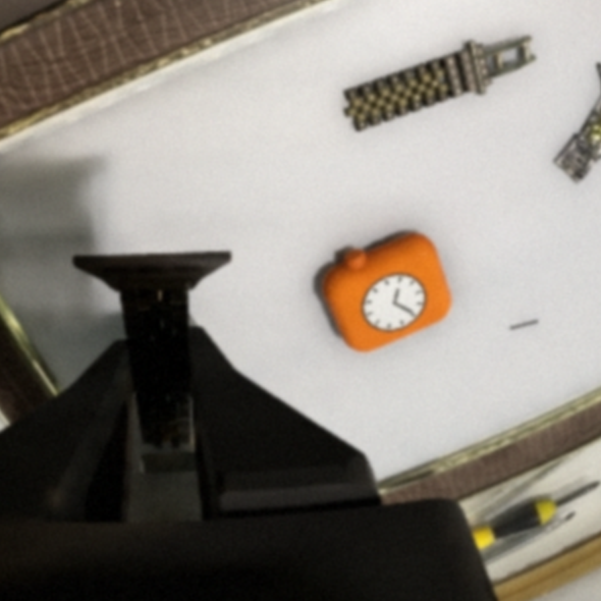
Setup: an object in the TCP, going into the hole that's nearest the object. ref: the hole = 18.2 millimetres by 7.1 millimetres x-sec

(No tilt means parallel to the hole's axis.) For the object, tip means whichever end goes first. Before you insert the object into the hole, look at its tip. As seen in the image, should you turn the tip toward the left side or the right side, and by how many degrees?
The right side, 2 degrees
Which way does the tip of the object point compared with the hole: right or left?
Left
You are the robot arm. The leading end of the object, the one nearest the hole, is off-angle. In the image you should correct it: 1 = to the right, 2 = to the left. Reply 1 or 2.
1
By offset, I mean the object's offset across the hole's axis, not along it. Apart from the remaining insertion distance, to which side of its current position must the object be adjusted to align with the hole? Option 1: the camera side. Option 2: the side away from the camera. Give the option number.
1
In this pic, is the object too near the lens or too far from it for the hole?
Too far
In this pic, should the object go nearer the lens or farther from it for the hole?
Nearer
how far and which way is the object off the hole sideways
1.8 mm left
